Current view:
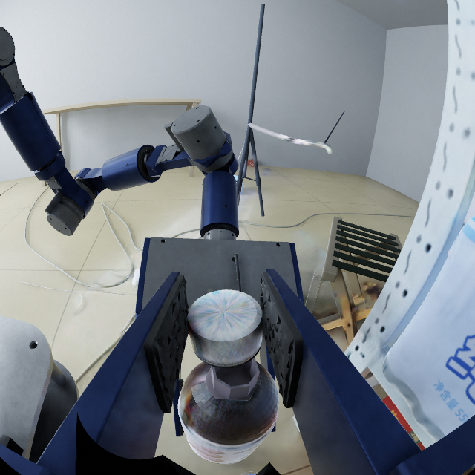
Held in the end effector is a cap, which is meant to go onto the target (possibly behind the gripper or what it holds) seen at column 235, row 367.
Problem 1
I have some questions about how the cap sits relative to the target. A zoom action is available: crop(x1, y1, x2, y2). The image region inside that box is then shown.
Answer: crop(130, 290, 270, 430)
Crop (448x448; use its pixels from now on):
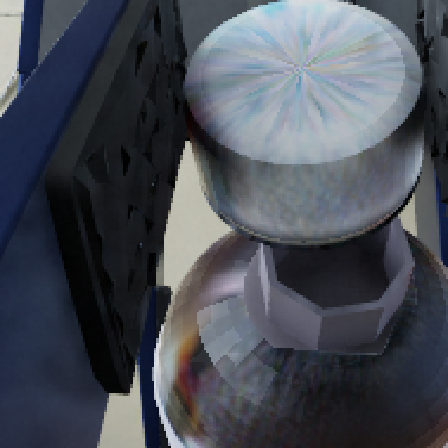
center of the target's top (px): (336, 249)
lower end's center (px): (309, 158)
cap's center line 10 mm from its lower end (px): (305, 112)
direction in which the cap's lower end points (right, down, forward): [0.03, 0.89, 0.45]
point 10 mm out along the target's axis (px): (342, 219)
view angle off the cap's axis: 39 degrees
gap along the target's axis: 27.1 mm
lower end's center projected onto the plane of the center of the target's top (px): (299, 251)
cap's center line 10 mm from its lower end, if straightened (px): (314, 114)
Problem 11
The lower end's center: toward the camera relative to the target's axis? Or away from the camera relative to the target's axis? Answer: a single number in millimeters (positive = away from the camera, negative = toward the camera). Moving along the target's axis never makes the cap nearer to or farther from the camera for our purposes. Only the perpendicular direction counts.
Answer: -1.5
